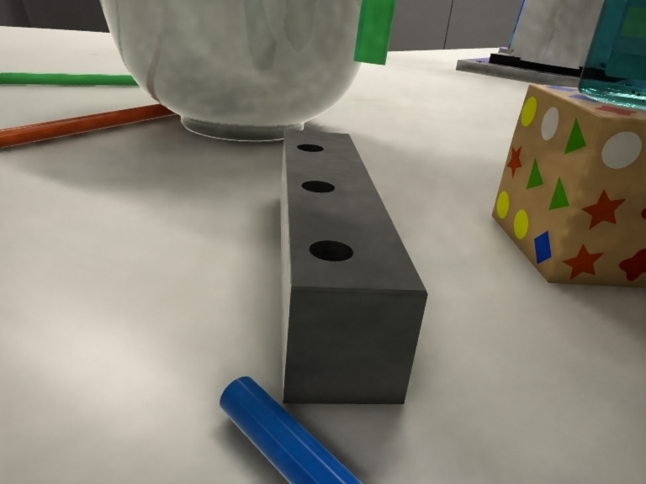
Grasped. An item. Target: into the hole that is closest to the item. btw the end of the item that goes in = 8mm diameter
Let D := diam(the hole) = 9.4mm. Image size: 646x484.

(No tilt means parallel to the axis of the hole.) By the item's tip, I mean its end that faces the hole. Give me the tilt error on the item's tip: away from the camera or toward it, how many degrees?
Toward the camera, 5°
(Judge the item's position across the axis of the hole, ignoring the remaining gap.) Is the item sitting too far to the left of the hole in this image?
No
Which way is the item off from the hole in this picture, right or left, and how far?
Right, 9.9 mm
